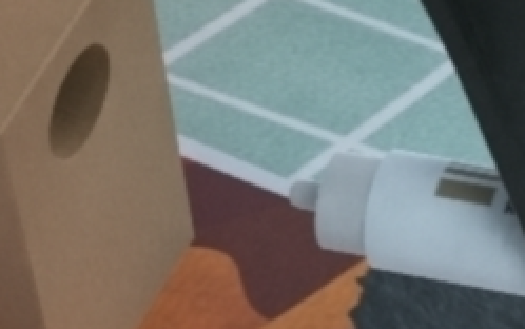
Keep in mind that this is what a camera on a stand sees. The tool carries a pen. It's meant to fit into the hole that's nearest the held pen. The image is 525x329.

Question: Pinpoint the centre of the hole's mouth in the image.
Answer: [79, 101]
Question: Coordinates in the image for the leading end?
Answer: [289, 191]
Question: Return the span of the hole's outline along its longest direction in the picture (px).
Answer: 124 px
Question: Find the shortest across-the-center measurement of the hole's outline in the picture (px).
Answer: 47 px
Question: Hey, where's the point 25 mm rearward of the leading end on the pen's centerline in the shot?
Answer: [470, 223]
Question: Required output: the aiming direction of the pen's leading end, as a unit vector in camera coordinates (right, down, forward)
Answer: [-0.95, -0.17, 0.28]
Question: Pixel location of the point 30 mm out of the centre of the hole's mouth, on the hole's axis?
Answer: [279, 173]
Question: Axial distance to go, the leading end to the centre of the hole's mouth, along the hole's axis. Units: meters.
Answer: 0.032 m
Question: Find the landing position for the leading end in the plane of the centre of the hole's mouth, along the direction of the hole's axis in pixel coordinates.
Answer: [71, 112]
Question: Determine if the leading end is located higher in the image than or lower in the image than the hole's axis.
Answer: lower
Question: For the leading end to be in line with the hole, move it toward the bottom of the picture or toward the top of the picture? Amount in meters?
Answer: up, 0.002 m
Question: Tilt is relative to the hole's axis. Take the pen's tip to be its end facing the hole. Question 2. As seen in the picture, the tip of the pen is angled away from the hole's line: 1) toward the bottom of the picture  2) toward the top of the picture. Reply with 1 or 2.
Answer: 1
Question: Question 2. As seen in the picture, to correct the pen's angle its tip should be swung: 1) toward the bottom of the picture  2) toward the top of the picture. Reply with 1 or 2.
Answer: 2
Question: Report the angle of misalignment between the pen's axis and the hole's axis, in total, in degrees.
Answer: 9 degrees
